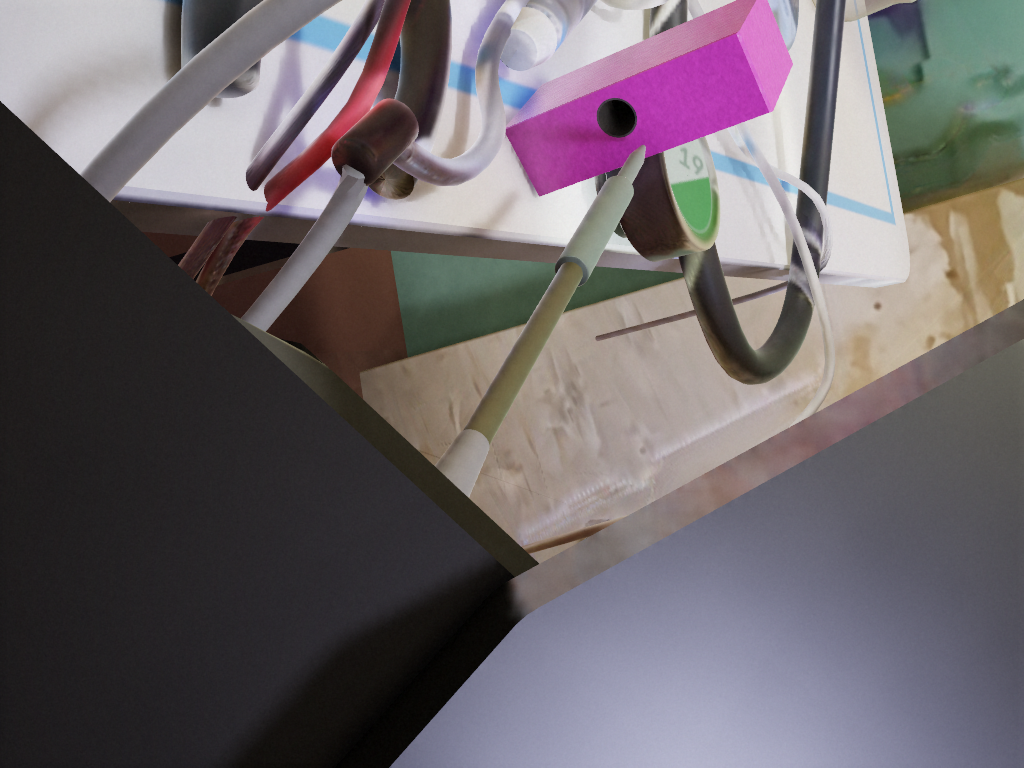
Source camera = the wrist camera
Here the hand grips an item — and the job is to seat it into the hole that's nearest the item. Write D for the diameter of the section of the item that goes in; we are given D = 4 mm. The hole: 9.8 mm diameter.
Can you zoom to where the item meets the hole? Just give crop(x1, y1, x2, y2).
crop(580, 30, 770, 220)
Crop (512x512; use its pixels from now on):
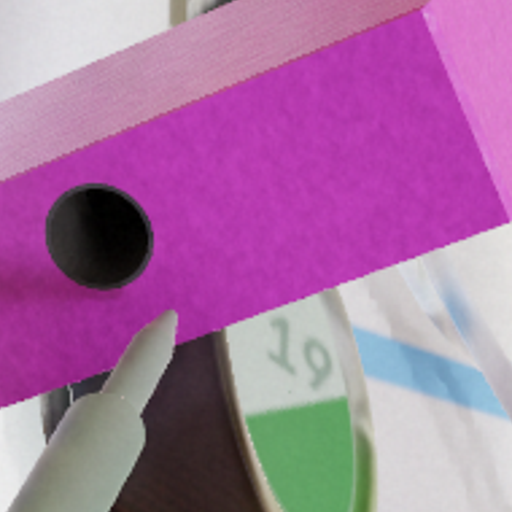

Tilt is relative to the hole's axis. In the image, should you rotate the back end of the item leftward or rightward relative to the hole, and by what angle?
Leftward, 2°

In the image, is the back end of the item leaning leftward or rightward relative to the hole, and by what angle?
Rightward, 2°

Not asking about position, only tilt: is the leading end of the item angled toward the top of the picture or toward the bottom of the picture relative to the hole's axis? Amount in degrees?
3° down

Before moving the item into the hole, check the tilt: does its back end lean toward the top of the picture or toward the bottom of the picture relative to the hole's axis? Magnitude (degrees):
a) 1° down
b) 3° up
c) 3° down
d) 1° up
b

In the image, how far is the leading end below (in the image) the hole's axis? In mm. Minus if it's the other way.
4

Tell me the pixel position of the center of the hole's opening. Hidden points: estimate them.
(98, 237)

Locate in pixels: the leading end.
(170, 315)

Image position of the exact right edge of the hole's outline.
(148, 244)

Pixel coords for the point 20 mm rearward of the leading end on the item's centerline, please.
(122, 398)

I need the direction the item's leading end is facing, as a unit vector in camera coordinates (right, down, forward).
[0.31, -0.54, 0.78]

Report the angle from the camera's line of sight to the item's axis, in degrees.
25
